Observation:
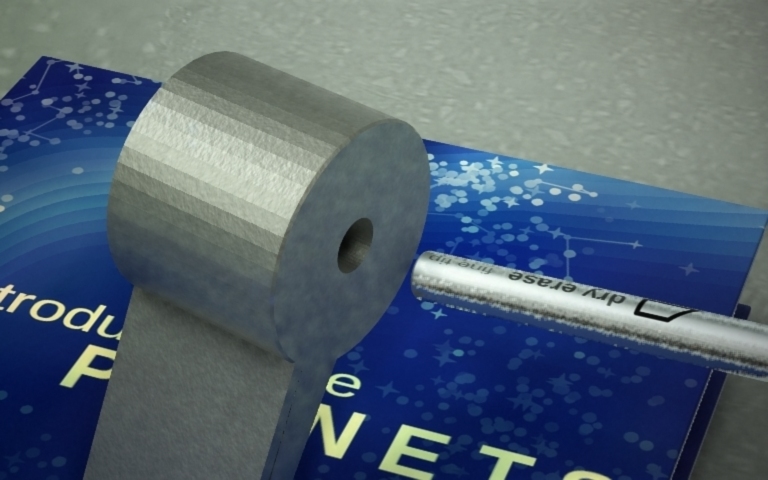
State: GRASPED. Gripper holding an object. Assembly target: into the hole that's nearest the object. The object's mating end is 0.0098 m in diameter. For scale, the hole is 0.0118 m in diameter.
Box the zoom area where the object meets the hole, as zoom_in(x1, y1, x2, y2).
zoom_in(330, 130, 610, 410)
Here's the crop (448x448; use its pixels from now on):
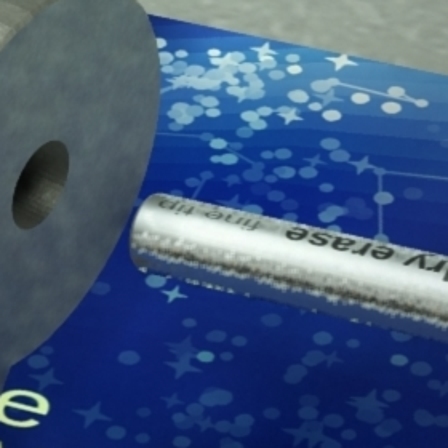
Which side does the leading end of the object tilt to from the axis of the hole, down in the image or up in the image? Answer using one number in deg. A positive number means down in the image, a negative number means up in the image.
+10
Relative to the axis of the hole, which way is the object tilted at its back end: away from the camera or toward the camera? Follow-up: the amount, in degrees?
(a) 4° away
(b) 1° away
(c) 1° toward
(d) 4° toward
d
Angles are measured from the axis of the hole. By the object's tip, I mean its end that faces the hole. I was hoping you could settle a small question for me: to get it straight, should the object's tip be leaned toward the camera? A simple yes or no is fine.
Yes
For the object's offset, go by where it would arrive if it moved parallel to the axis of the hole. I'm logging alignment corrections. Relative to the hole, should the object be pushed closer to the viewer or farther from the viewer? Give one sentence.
It should be pushed closer to the viewer.
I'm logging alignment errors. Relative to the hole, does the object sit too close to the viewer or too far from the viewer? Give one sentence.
It sits too far from the viewer.
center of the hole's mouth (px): (40, 185)
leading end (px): (147, 231)
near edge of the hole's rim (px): (19, 175)
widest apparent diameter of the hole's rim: 96 px
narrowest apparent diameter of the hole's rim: 45 px
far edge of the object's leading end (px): (166, 239)
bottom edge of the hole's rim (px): (21, 228)
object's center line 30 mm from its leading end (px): (366, 281)
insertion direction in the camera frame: [-0.81, -0.36, 0.46]
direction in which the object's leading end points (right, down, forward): [-0.84, -0.18, 0.52]
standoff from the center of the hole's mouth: 15.6 mm
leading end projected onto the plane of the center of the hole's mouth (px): (43, 184)
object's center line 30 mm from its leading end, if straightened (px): (358, 326)
